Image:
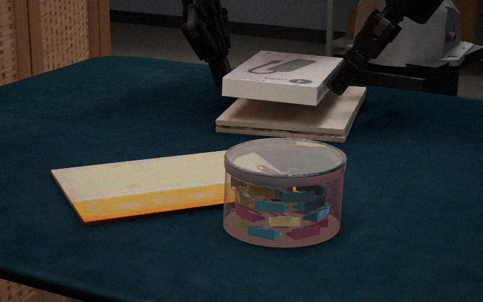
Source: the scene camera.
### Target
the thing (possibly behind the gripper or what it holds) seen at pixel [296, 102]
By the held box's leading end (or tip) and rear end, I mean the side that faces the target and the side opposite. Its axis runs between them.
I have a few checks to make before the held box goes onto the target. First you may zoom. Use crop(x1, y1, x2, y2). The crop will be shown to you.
crop(140, 0, 420, 280)
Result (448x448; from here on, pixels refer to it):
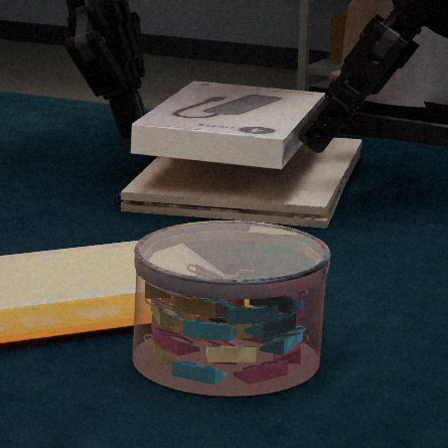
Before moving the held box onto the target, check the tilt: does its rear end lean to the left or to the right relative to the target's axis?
Right
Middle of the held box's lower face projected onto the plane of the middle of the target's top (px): (232, 166)
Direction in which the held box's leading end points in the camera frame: [-0.05, 0.96, 0.29]
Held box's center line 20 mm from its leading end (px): (235, 108)
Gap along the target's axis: 24.9 mm
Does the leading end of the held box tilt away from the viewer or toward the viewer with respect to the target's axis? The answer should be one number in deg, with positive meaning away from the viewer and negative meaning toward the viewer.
-1
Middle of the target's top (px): (250, 163)
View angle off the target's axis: 75 degrees
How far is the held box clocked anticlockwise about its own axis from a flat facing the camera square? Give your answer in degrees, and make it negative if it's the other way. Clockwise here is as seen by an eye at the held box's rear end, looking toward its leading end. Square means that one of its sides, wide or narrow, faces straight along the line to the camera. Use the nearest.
-11
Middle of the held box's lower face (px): (233, 134)
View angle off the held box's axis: 78 degrees
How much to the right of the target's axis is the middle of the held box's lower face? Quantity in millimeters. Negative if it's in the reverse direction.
-13.4
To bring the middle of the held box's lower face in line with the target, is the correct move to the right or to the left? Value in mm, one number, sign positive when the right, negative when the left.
13.4
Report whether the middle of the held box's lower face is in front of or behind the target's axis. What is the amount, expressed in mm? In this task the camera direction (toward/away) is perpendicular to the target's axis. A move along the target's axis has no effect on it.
Unclear from this view: somewhere between 20.0 mm in front and 7.0 mm in front. A closer look or another angle would help.
